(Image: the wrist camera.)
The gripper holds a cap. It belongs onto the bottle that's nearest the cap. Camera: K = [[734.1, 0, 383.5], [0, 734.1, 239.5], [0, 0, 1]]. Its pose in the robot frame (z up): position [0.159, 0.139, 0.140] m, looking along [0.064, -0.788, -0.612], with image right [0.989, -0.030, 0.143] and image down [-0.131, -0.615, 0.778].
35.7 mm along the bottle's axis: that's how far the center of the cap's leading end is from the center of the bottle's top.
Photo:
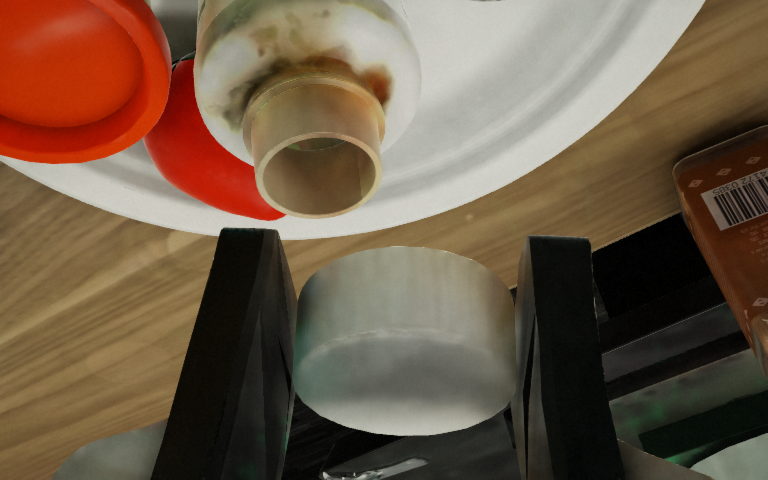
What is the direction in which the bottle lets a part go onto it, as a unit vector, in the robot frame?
[0.00, 0.00, -1.00]
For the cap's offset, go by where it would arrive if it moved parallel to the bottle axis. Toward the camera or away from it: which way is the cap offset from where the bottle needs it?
Toward
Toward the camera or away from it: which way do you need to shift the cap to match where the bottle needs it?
Away
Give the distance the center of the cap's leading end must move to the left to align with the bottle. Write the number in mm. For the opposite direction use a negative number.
+9
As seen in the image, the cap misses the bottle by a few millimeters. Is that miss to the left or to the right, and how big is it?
To the right, 9 mm
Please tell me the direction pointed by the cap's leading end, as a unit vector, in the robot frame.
[0.18, -0.01, -0.98]
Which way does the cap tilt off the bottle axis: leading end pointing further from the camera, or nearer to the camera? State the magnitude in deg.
Further, 1 degree
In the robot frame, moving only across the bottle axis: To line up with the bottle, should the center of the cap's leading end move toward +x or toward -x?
-x
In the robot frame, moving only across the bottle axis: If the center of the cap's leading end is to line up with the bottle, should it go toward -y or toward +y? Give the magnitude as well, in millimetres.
-y, 12 mm
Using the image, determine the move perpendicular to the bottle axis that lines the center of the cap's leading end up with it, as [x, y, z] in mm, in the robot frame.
[-8.9, -12.2, 0.0]
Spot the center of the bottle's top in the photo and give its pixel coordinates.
(320, 179)
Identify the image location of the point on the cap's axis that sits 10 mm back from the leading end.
(404, 380)
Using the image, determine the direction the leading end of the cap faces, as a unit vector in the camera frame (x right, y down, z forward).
[0.04, -0.78, 0.62]
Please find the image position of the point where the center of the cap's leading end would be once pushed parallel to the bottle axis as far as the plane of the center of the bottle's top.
(368, 119)
